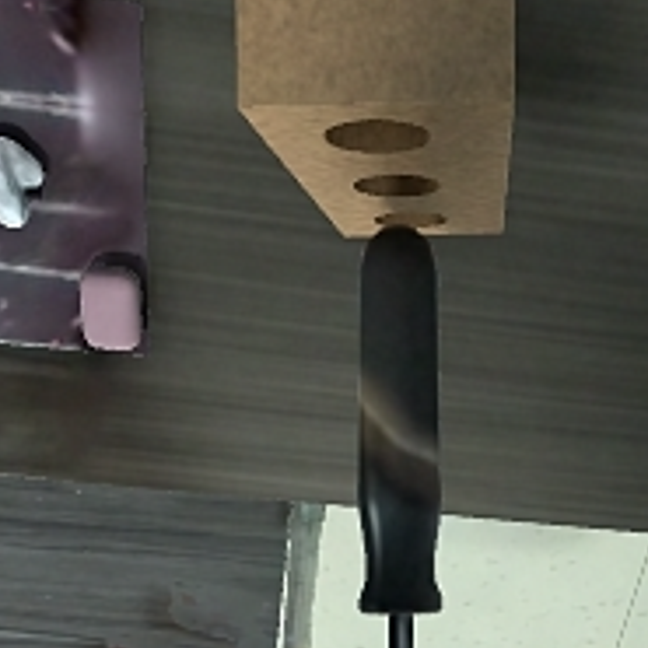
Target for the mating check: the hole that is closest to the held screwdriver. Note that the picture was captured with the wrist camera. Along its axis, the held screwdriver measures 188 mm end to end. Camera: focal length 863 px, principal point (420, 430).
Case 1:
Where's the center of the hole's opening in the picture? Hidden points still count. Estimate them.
(397, 186)

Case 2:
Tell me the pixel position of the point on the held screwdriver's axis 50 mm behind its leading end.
(399, 437)

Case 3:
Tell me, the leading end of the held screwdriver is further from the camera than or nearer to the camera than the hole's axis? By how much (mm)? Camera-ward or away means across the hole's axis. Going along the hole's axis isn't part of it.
Unclear from this view: probably between 2 mm nearer and 12 mm further. I'd look again from closer, or from another side.

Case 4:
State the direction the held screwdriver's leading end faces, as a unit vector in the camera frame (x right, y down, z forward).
[-0.01, -0.97, 0.24]

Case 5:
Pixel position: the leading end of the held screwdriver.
(398, 229)

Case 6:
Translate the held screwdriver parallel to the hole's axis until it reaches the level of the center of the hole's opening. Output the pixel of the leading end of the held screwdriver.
(397, 193)

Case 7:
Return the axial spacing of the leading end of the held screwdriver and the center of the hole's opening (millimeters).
9 mm

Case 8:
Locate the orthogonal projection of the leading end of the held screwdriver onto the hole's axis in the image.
(397, 224)

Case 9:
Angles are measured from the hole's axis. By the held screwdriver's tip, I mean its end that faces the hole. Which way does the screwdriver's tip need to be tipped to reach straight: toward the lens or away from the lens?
Toward the lens, by 15°.

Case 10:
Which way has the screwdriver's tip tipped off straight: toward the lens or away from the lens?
Away from the lens, by 15°.

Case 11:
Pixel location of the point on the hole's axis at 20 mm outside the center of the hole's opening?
(397, 275)

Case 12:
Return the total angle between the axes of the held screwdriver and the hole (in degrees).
15 deg
